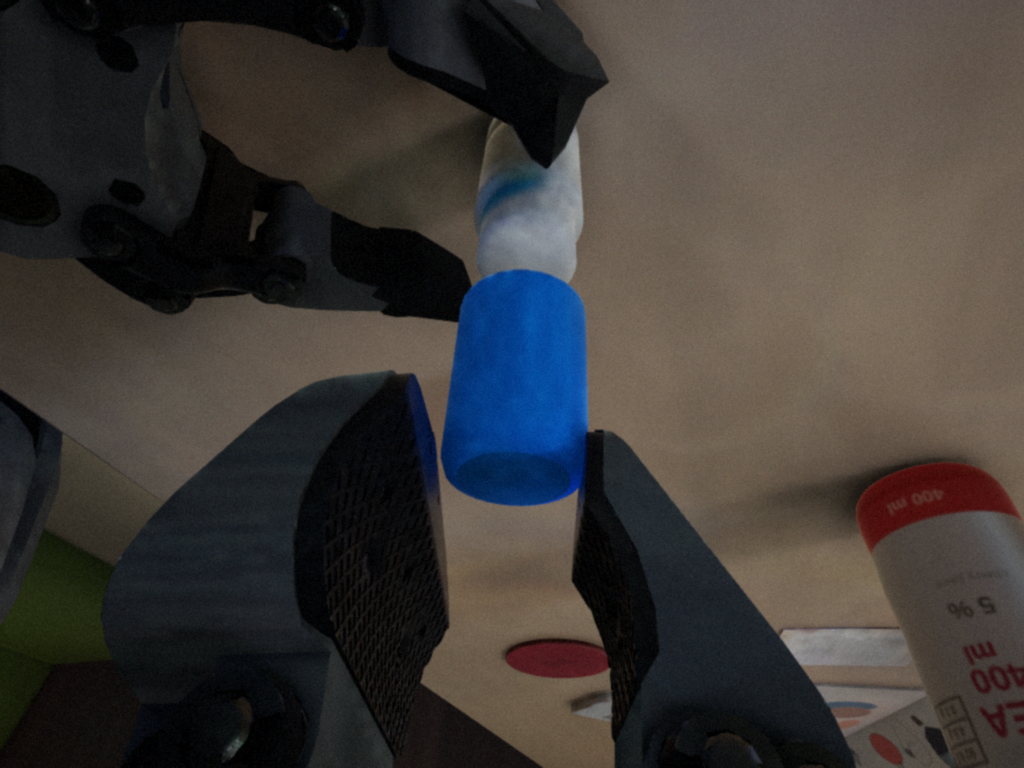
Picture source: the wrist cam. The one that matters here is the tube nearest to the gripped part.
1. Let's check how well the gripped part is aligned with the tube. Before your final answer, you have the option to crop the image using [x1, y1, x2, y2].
[350, 170, 750, 570]
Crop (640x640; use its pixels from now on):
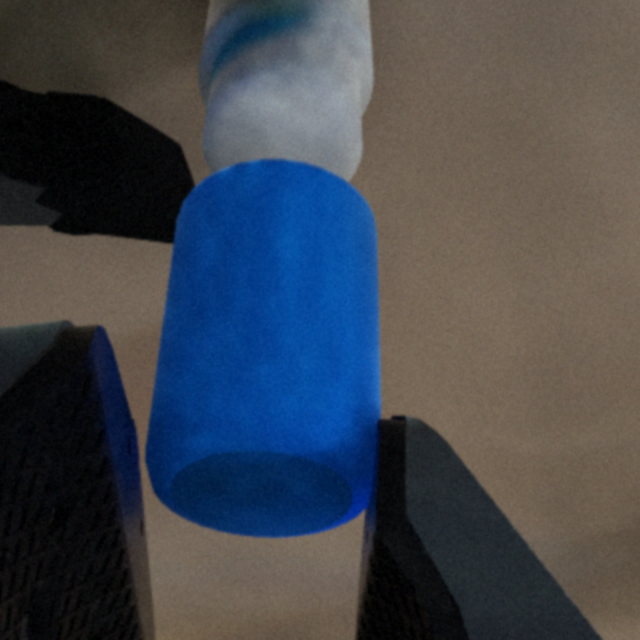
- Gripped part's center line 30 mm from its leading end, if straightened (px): [265, 428]
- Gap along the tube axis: 16.8 mm
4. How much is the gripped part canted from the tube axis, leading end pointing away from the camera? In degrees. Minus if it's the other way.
-6
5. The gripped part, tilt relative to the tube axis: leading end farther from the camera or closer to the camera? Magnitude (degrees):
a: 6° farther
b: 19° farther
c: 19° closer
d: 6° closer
d
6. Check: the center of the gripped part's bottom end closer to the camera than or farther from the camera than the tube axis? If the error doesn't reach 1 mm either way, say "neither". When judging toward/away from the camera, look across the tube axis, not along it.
neither
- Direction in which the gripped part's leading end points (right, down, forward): [0.05, -0.80, 0.60]
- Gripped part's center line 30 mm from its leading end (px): [264, 444]
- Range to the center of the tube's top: 12.6 cm
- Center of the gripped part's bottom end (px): [276, 234]
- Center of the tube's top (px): [281, 151]
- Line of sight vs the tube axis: 35°
